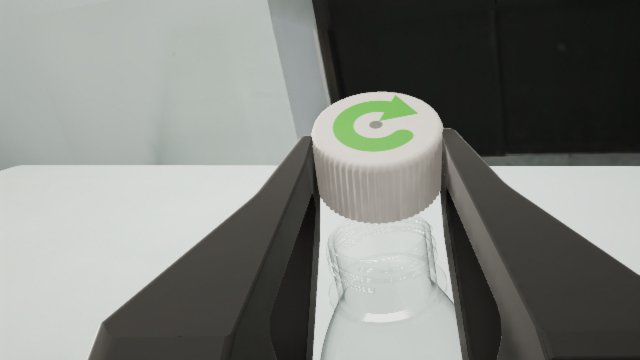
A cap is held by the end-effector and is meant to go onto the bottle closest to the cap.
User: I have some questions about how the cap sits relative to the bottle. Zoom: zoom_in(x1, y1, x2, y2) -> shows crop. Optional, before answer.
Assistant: zoom_in(300, 70, 550, 320)
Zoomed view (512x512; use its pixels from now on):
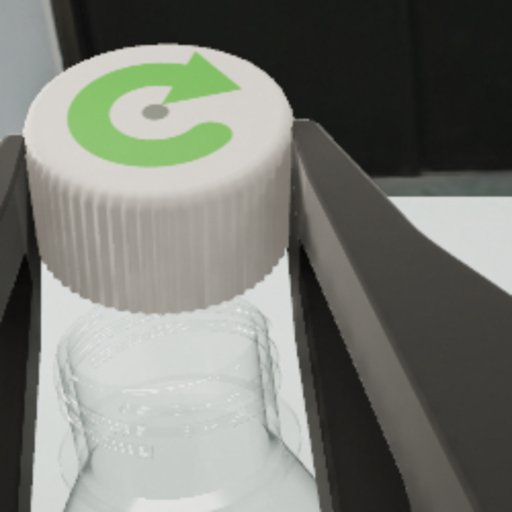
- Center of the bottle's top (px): (160, 334)
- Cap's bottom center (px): (161, 223)
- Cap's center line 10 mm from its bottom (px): (158, 160)
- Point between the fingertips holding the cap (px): (158, 168)
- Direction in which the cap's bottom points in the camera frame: [0.11, 0.75, 0.65]
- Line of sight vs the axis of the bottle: 60.5 degrees
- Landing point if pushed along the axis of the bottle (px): (179, 333)

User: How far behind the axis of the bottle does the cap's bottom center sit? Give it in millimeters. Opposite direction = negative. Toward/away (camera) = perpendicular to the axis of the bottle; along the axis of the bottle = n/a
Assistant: -0.4

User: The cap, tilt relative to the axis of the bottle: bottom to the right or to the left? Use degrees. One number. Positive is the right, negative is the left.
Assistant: -4.4

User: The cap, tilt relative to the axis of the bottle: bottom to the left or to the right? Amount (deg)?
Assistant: Left, 4.4 degrees

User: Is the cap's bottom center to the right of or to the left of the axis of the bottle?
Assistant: Right

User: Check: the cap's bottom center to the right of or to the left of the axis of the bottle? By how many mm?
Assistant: Right, 2.4 mm

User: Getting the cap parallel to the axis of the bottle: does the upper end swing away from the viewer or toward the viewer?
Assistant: Away

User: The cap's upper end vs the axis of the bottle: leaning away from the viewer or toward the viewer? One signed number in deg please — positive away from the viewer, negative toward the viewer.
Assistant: -17.1
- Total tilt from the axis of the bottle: 17.6 degrees
